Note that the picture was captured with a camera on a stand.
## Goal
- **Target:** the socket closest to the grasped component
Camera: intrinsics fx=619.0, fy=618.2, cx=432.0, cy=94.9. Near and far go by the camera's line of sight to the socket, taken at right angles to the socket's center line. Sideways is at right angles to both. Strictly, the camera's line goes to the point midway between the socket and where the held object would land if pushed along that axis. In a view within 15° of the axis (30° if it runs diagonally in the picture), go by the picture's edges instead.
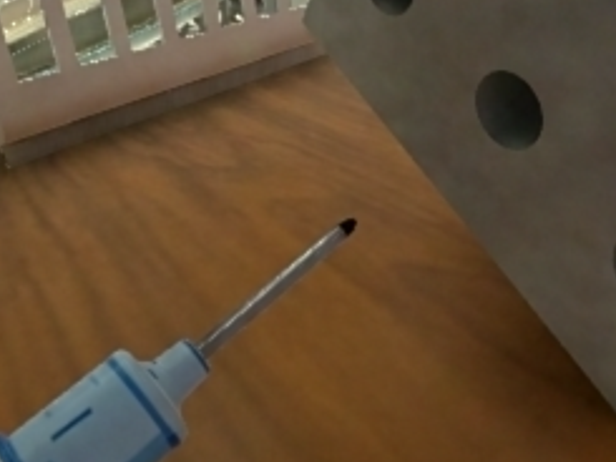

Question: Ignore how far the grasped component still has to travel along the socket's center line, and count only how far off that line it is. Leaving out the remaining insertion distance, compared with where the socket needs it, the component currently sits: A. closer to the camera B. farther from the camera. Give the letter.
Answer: B
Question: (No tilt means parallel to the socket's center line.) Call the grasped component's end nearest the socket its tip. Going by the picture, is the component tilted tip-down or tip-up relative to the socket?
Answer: tip-up
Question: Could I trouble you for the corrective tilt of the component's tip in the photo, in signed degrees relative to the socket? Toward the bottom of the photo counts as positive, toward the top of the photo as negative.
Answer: +11°
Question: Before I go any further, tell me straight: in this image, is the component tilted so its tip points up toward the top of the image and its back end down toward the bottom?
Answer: Yes
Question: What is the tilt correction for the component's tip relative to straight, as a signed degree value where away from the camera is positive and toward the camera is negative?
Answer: +6°
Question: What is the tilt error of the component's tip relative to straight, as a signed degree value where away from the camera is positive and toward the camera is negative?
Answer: -6°
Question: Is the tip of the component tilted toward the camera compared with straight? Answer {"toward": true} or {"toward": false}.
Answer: {"toward": true}
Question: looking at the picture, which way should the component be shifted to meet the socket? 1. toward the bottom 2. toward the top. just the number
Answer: 2
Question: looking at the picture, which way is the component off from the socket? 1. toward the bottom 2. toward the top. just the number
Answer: 1
